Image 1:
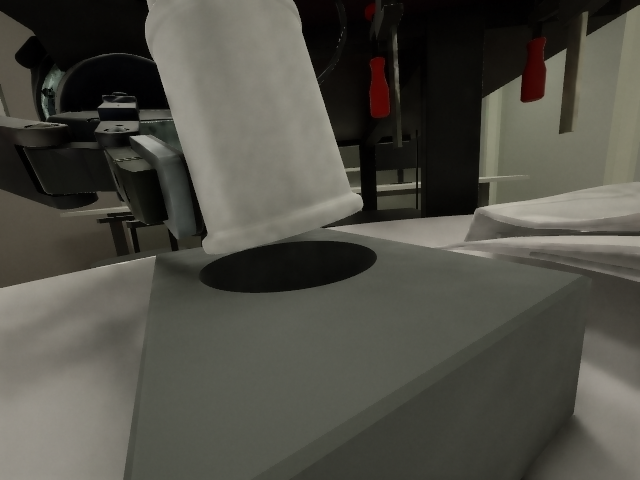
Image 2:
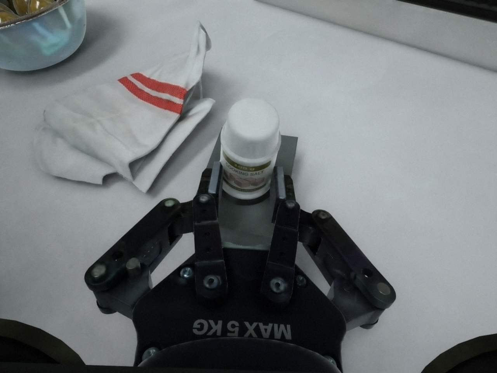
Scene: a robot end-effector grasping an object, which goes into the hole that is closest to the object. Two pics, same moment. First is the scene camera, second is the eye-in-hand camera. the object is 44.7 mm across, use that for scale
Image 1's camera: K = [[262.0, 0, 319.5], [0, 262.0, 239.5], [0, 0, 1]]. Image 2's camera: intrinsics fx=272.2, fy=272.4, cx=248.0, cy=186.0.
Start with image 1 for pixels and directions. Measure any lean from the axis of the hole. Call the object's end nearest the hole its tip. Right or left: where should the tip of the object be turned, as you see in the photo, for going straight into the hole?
left

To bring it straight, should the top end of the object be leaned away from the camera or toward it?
Lean it 2.7 degrees toward the camera.

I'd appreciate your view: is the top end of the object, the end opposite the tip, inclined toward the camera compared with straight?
No

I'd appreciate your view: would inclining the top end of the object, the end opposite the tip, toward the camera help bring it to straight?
Yes
